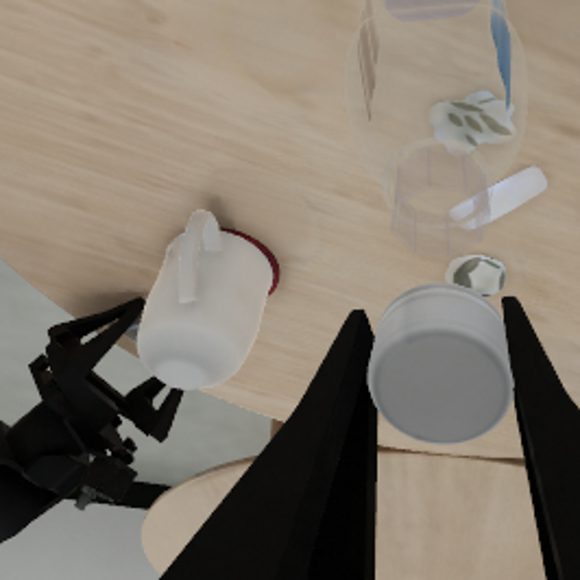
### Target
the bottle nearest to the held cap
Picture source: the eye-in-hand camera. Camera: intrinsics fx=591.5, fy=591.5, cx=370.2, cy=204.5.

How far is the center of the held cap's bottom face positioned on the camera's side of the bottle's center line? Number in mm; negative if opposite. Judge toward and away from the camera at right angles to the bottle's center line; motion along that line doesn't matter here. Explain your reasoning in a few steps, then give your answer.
Leading end at (441, 335), bottle at (439, 223)
Gap along the axis ≈ 24.8 mm
Pushed straight on, it lands at (439, 263)
Its miss has a component of 39.8 px away from the camera
Scale that way ≈ 2.59 px/mm
Offset = 39.8 / 2.59 = 15.4 mm
Final answer: -15.4
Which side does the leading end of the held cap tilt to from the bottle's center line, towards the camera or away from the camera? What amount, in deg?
away, 21 degrees
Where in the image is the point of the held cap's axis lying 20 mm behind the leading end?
(440, 385)
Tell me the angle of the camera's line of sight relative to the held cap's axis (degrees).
33 degrees
